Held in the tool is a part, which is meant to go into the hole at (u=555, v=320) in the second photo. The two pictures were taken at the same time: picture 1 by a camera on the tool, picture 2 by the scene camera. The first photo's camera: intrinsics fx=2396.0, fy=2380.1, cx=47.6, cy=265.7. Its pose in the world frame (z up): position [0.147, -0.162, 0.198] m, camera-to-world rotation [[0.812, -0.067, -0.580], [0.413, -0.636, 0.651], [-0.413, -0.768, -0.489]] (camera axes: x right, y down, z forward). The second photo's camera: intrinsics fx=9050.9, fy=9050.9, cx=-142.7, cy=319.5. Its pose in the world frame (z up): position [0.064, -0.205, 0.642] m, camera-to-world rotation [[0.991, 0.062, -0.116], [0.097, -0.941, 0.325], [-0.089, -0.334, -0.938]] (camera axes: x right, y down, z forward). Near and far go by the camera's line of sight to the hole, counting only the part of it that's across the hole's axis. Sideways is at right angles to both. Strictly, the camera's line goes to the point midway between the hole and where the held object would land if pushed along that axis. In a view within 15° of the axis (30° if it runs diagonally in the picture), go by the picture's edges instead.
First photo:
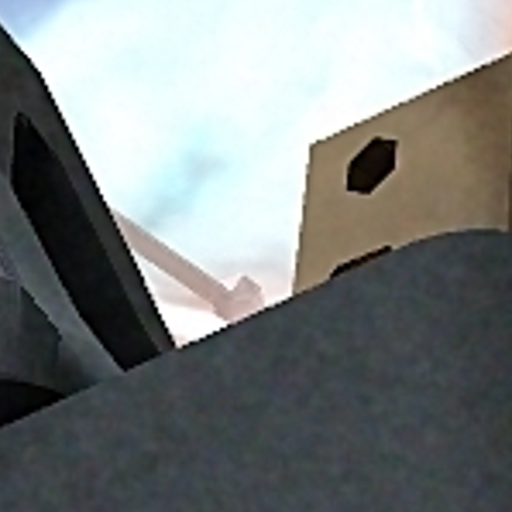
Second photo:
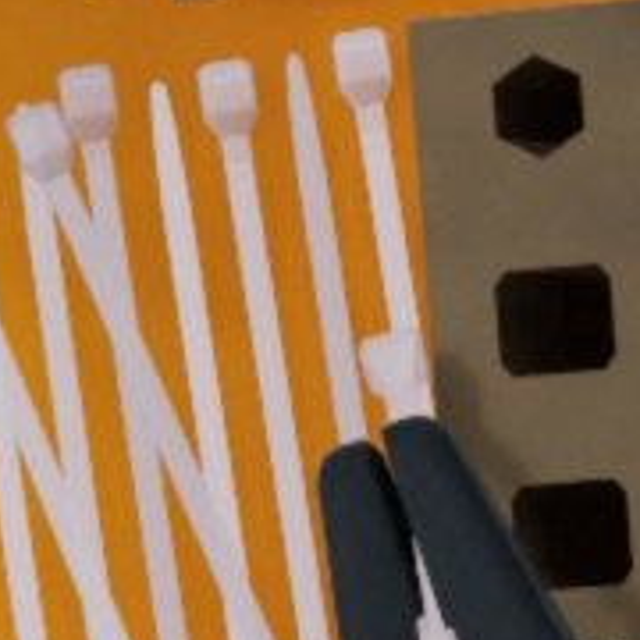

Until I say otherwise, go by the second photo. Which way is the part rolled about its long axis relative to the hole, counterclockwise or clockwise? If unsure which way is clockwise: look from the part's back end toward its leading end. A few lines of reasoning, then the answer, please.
Across its leading end, its midline runs from (363, 361) to (422, 344)
Matched to the hole, that would run from (362, 356) to (423, 349)
So it's rolled about 10° counterclockwise
So: counterclockwise
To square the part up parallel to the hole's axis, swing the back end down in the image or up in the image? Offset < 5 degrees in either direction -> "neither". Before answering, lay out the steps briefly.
Leading end at (393, 352)
50 mm back along its center line: (421, 549)
If it were straight, that would be at (144, 343)
The difference has a component of 193.3 px down in the image
At about 16.42 px/mm, that's 193.3 / 16.42 = 11.8 mm
Its back end leans asin(11.8 / 50) = 14° that way, so its leading end points up in the image
So: up
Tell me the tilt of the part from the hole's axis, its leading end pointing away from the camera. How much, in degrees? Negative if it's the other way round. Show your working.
Leading end at (393, 352)
50 mm back along its center line: (421, 549)
If it were straight, that would be at (144, 343)
The difference has a component of 263.0 px closer to the camera
At about 15.61 px/mm, that's 263.0 / 15.61 = 16.8 mm
Its back end leans asin(16.8 / 50) = 20° that way, so its leading end points farther from the camera
So: 20
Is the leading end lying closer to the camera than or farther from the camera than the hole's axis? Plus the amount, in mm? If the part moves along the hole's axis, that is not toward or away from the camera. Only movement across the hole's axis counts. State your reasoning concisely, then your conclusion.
The second photo: leading end at (393, 352), hole at (555, 320)
The first photo: leading end at (246, 306), hole at (359, 286)
Let g be the gap along the axis, d the offset away from the second photo's camera, and s the offset downward in the second photo
s ≈ 2.6 mm
In the second photo it looks 10.6 mm out along the axis: 0.29 g + 0.96 d - 0.01 s = 10.6
In the first photo it looks 7.4 mm out along the axis: 0.8 g + 0.48 d - 0.37 s = 7.4
Solving: g = 4.7 mm, d = 9.7 mm
So: farther, 9.7 mm
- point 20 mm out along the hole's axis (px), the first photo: (215, 180)
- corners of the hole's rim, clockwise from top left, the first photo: (330, 268), (395, 242), (389, 304), (323, 329)
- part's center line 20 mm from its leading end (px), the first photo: (152, 240)
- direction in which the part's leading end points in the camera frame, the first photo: [0.48, 0.31, 0.82]
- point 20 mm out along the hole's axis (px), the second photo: (465, 316)
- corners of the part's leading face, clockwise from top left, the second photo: (356, 339), (416, 321), (429, 366), (370, 383)
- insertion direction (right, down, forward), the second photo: [0.36, 0.01, 0.93]
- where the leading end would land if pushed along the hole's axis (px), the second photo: (414, 353)
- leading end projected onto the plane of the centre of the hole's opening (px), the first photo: (279, 329)
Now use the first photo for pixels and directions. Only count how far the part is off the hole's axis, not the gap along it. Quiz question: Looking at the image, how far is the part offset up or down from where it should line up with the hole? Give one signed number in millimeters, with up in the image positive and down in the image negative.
-7.8 mm
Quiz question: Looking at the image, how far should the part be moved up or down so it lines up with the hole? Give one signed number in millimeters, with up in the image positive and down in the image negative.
+7.8 mm
